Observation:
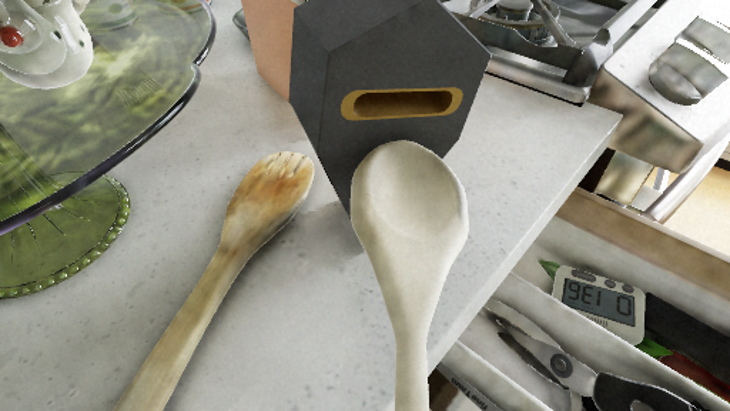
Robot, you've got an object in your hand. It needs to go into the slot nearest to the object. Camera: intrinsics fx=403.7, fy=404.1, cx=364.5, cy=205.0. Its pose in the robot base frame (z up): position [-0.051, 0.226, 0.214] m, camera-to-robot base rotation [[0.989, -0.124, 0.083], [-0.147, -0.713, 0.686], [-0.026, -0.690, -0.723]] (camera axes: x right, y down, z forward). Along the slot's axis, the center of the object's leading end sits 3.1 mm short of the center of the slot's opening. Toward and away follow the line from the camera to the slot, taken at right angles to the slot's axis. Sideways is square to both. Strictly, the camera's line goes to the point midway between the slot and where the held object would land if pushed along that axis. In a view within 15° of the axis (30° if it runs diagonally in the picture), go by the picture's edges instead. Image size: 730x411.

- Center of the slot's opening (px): x=405, y=103
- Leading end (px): x=407, y=144
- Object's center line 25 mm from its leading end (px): x=408, y=177
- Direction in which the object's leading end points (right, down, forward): [0.05, -0.74, 0.67]
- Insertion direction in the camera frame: [-0.39, -0.66, 0.64]
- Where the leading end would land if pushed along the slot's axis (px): x=405, y=141
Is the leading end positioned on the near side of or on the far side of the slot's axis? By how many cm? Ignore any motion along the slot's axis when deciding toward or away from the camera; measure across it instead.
Far side, 1.95 cm
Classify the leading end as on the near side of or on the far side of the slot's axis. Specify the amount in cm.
Far side, 1.95 cm
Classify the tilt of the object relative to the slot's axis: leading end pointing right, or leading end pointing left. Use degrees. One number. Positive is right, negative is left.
22
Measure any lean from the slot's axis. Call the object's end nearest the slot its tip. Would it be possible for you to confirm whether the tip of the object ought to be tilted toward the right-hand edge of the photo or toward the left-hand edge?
It ought to be tilted toward the left-hand edge.
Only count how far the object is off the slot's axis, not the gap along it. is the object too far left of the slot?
yes
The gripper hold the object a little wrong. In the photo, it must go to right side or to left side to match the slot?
Right side
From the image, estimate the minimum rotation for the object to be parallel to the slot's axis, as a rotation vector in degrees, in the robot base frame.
[-2, 0, 26]
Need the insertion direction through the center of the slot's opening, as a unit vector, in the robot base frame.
[-0.25, 0.97, 0.00]
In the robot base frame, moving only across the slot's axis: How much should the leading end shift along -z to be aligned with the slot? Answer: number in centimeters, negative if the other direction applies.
-2.30
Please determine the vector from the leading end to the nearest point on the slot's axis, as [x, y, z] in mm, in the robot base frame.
[-1.0, -0.2, 23.0]
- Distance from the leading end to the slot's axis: 2.30 cm
